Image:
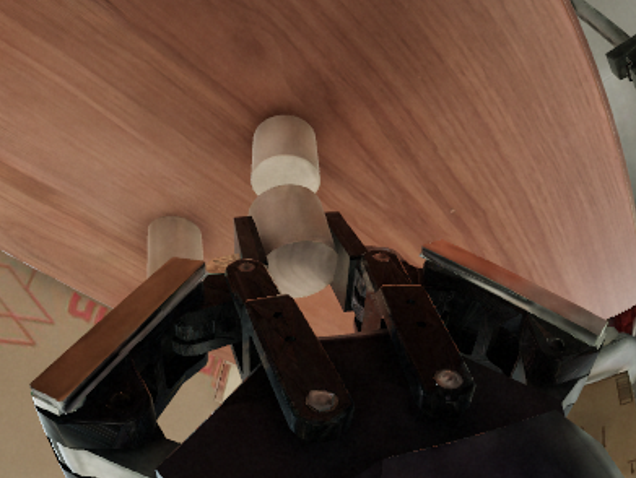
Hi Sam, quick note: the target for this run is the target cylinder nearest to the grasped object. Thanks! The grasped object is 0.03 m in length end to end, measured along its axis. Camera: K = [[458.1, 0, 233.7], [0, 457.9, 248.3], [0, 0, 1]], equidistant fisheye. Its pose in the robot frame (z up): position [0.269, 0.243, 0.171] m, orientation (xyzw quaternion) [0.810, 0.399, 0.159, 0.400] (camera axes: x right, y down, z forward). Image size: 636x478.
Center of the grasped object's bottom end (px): (285, 213)
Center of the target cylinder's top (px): (285, 182)
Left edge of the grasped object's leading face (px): (247, 218)
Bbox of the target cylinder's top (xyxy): [250, 155, 320, 206]
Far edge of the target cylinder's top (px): (286, 206)
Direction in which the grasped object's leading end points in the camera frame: [-0.09, -0.70, 0.71]
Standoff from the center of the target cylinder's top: 0.020 m
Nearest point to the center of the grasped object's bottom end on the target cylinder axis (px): (286, 217)
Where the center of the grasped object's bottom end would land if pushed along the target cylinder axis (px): (284, 178)
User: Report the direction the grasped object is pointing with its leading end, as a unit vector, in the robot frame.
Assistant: [0.00, -0.19, -0.98]
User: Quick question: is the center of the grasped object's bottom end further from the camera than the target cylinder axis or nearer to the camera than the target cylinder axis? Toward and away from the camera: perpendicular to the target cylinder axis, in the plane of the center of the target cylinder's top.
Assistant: Nearer
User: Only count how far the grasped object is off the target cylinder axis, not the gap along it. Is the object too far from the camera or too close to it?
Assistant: Too close to the camera, by 2 mm.
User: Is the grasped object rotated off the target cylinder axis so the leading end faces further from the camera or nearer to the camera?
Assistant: Further
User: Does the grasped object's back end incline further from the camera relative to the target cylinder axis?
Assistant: No
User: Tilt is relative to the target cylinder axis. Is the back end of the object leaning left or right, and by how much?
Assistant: Right, 9°
